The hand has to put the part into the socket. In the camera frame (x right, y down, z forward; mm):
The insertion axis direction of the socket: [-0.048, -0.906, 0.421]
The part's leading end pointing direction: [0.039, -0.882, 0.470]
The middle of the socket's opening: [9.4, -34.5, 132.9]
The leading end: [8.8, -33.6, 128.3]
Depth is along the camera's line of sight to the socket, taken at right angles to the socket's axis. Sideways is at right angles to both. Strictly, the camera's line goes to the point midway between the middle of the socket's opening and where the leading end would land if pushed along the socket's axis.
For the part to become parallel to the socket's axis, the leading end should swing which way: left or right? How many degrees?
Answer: Left, 5 deg

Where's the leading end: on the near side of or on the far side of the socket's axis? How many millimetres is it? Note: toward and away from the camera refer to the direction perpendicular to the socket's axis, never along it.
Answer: Near side, 4 mm

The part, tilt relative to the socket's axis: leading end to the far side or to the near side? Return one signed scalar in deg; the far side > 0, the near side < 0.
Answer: 4
